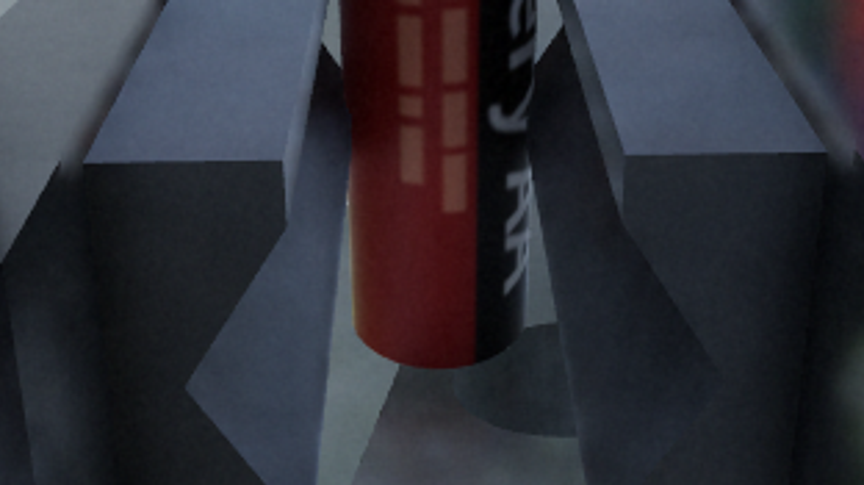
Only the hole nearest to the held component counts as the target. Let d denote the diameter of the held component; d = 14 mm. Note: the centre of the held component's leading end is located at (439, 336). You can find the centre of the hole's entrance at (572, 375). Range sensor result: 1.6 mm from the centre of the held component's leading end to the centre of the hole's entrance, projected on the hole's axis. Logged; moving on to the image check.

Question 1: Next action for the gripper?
Swing the held component's rear end 5 degrees left and 6 degrees away from the camera, pivoting on its leading end. Shift the held component 10.4 mm right and 5.3 mm toward the camera. Then push it straight in.
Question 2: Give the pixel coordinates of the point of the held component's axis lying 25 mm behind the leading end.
(437, 47)
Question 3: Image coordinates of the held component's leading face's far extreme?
(439, 292)
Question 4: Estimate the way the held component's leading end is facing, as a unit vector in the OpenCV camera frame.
[0.02, 0.81, 0.58]
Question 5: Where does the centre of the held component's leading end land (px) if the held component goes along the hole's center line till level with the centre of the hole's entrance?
(440, 353)
